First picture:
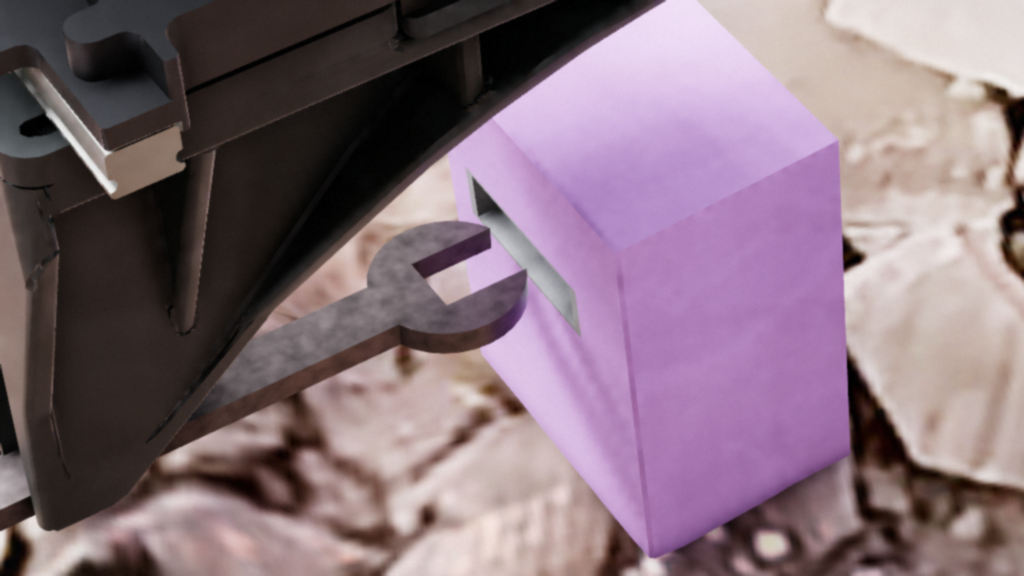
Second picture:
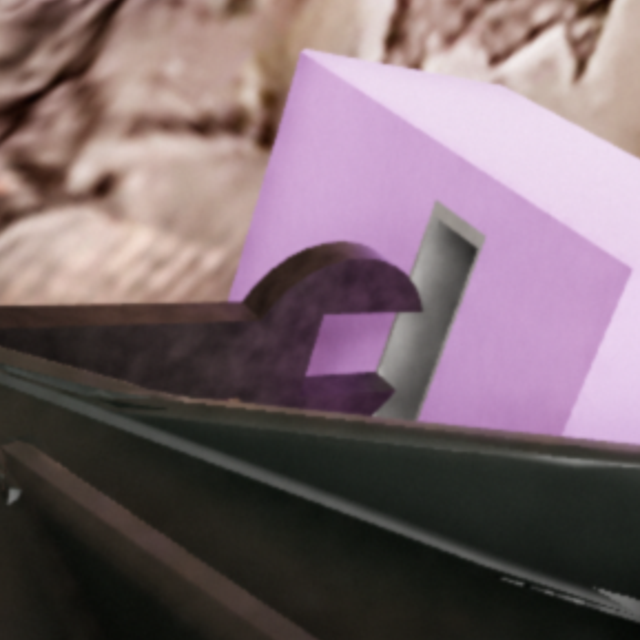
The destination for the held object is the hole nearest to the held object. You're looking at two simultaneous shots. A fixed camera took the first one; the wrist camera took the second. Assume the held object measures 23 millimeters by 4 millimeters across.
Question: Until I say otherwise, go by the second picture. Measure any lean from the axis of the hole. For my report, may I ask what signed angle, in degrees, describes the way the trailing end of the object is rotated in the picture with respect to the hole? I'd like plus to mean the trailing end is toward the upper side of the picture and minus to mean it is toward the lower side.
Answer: -3°
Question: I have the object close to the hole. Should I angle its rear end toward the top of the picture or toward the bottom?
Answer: Top
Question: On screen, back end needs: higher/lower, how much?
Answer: Higher, 3°
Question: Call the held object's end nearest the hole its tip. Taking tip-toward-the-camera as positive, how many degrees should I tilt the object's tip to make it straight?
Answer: 3 degrees
